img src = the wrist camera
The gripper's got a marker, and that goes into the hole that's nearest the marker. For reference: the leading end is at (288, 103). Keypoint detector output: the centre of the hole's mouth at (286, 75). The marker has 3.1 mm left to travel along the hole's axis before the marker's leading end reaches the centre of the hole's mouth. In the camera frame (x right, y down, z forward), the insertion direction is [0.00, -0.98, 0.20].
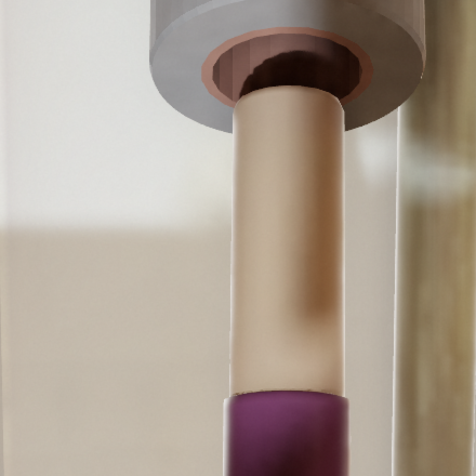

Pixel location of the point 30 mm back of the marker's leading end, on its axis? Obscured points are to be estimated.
(286, 443)
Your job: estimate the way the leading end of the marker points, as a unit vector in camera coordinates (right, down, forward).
[0.01, -1.00, 0.08]
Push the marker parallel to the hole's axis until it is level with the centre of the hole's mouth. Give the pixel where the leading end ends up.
(288, 70)
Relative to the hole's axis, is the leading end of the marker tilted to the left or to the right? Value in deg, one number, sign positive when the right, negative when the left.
0
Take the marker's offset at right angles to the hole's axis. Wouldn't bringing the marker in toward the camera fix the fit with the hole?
No
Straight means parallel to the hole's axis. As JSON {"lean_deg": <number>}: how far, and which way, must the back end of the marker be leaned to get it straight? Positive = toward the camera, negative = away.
{"lean_deg": 7}
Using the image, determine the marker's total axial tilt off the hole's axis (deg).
7°
